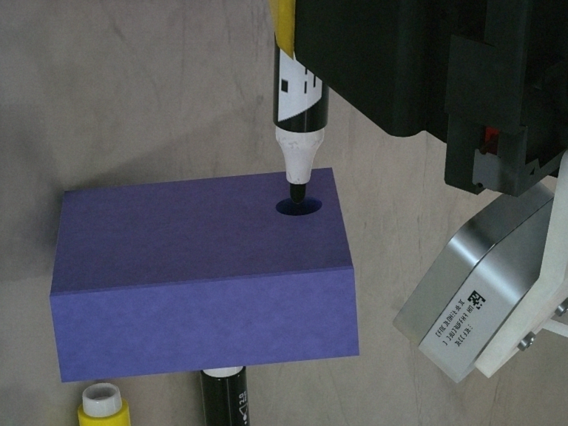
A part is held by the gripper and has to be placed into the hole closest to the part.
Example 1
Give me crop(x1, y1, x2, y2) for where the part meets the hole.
crop(220, 60, 410, 250)
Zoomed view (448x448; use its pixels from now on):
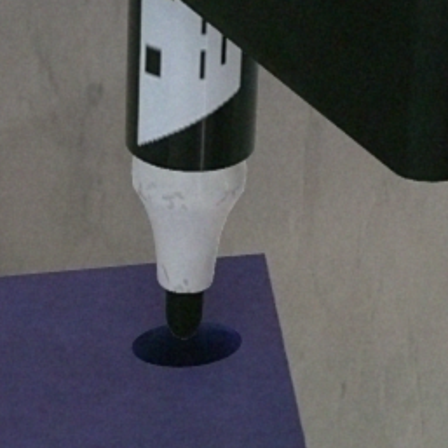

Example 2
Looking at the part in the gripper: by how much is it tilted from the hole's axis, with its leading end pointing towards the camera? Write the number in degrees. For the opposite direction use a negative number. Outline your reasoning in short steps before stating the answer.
If it were straight, the part would be seen about 66° from end-on
It's seen about 61° from end-on
Its rear end leans 66 - 61 = 5° towards the camera, so its leading end points away from the camera
Final answer: -5

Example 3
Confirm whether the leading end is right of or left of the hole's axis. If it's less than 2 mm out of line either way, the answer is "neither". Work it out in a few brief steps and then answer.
Leading end at x=183, y=337, hole at x=186, y=344
Gap along the axis ≈ 0.9 mm
Pushed straight in, it lands at x=183, y=344
Its miss has a component of 3.1 px left
Scale that way ≈ 8.36 px/mm
Offset = 3.1 / 8.36 = 0.4 mm
Final answer: neither

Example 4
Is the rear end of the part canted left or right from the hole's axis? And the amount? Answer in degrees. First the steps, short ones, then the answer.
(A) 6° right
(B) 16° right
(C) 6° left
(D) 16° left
Leading end at x=183, y=337
30 mm back along its center line: x=191, y=112
If it were straight, that would be at x=165, y=103
The difference has a component of 25.1 px right
At about 8.61 px/mm, that's 25.1 / 8.61 = 2.9 mm
Its rear end leans asin(2.9 / 30) = 6° that way, so its leading end points left
Final answer: A

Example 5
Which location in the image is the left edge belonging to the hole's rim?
x=131, y=348

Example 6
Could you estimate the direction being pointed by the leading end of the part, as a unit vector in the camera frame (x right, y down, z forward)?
[-0.03, 0.87, 0.49]
